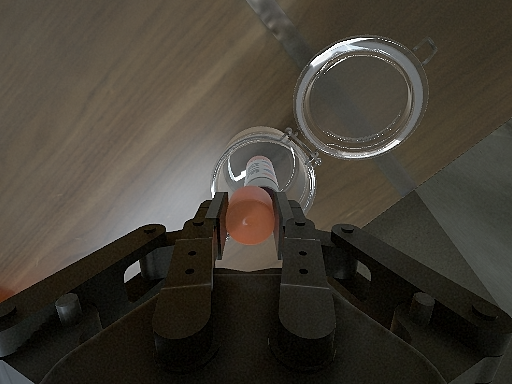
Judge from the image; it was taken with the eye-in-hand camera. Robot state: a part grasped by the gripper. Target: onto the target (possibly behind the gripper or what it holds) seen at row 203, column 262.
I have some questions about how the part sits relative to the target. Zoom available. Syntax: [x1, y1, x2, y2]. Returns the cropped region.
[220, 150, 320, 250]
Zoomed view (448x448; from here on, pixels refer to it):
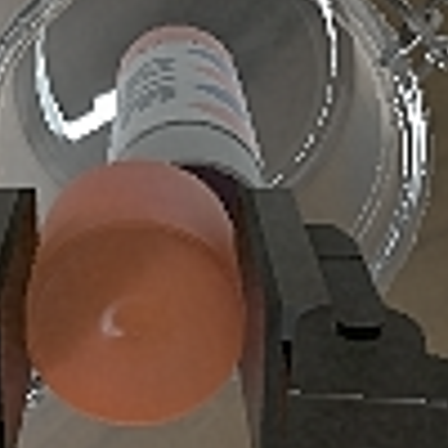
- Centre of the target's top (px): (189, 239)
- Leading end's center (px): (137, 252)
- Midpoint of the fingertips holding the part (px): (136, 277)
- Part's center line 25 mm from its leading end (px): (134, 330)
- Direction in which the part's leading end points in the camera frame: [-0.01, -0.32, 0.95]
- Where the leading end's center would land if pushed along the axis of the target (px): (138, 223)
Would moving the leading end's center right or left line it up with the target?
Right
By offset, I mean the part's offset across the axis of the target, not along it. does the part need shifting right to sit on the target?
yes
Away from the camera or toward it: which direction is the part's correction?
Away from the camera.
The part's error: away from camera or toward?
Toward the camera.
